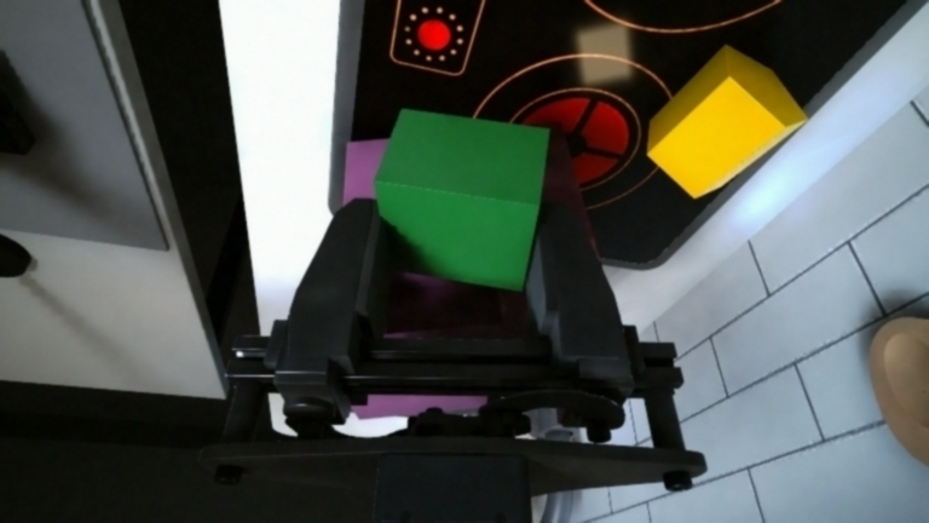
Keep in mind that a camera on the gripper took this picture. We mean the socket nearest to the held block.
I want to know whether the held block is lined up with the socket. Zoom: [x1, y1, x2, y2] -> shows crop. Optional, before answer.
[340, 110, 640, 410]
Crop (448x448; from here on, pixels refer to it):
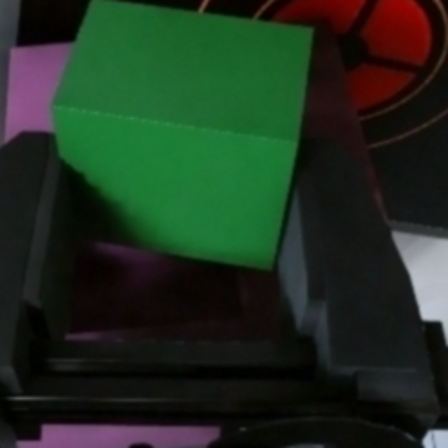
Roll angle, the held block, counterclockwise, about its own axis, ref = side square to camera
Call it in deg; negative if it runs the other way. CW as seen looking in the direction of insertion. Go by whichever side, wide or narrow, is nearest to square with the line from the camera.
-9
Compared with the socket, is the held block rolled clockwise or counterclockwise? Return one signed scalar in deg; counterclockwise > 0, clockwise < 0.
-15
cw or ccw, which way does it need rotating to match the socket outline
ccw
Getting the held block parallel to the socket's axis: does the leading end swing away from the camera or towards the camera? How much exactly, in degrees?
1 degree towards
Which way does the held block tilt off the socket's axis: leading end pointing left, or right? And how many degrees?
4 degrees left
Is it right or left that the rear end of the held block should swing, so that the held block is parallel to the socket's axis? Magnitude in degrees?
4 degrees left
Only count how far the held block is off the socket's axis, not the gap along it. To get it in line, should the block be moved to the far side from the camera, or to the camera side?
To the far side from the camera, 2 mm.
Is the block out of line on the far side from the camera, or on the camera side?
On the camera side, 2 mm.
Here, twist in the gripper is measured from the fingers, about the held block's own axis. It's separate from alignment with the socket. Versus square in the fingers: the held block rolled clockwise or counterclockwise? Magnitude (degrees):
10 degrees clockwise
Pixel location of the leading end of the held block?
(184, 200)
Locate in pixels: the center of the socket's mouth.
(147, 266)
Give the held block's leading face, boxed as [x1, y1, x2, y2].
[73, 137, 287, 270]
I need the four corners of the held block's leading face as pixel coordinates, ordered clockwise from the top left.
(106, 137), (287, 165), (271, 270), (73, 238)
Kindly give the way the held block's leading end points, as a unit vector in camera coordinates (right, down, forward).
[-0.02, 0.57, 0.82]
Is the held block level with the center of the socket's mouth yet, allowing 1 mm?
no
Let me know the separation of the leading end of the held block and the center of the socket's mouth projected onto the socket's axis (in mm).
25
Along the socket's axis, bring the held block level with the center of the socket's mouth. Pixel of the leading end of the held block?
(190, 266)
